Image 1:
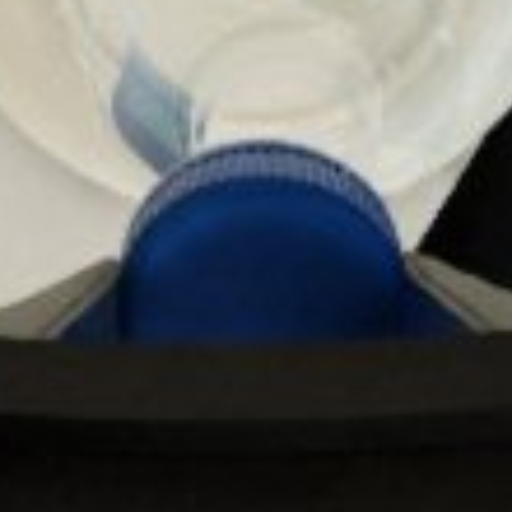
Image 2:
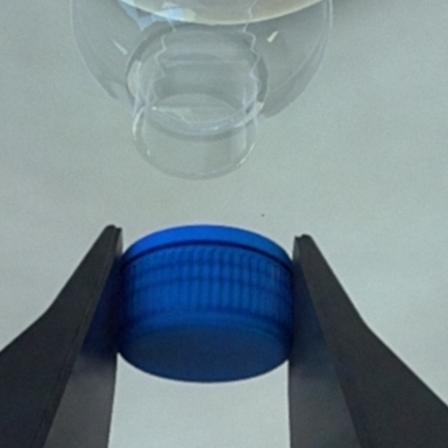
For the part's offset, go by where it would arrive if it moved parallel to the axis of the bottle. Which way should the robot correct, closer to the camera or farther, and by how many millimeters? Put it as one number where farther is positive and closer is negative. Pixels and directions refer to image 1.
+1.1 mm

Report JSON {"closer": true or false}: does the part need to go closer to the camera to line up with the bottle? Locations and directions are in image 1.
{"closer": false}

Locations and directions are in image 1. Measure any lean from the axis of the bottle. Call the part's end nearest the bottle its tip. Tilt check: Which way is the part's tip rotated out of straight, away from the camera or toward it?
The tip is rotated 8.3° away from the camera.

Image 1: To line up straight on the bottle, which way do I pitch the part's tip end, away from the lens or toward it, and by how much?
Toward the lens, 8.3°

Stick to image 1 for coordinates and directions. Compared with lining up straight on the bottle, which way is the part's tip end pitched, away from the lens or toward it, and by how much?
Away from the lens, 8.3°

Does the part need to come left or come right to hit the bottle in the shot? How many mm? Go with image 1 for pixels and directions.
Right, 3.8 mm

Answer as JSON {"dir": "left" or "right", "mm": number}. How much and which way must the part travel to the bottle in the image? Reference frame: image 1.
{"dir": "right", "mm": 3.8}
